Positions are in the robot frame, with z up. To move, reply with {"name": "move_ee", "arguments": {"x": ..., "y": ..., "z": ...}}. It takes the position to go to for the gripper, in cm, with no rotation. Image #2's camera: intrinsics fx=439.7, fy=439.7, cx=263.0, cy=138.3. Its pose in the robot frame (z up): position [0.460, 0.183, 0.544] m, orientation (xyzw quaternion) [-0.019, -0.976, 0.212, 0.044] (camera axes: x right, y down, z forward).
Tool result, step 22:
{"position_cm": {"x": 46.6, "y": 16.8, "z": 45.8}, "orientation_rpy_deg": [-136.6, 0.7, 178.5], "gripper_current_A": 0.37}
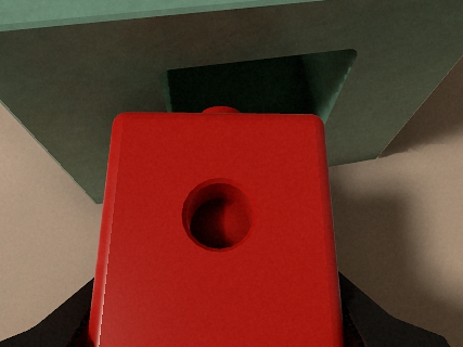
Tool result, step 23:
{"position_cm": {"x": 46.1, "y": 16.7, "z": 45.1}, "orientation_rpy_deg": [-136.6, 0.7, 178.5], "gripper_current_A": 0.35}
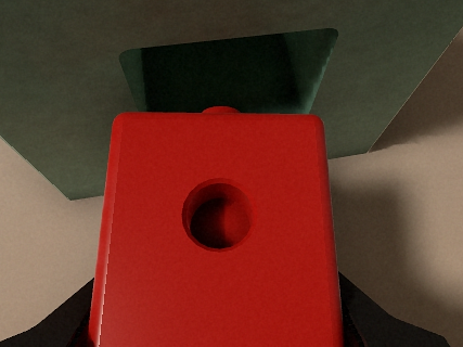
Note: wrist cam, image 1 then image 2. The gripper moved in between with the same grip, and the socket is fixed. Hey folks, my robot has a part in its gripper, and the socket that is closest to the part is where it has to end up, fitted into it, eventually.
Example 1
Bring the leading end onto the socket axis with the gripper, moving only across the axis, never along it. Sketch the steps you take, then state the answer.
Now at {"x": 46.1, "y": 16.7, "z": 45.1}
Move by {"x": -0.2, "y": 0.0, "z": 0.4}
x: 46.1 - 0.2 = 45.9
y: 16.7 + 0.0 = 16.7
z: 45.1 + 0.4 = 45.5
So: {"name": "move_ee", "arguments": {"x": 45.9, "y": 16.7, "z": 45.5}}
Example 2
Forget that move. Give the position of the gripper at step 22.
{"x": 46.6, "y": 16.8, "z": 45.8}
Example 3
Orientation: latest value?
[-136.6, 0.7, 178.5]
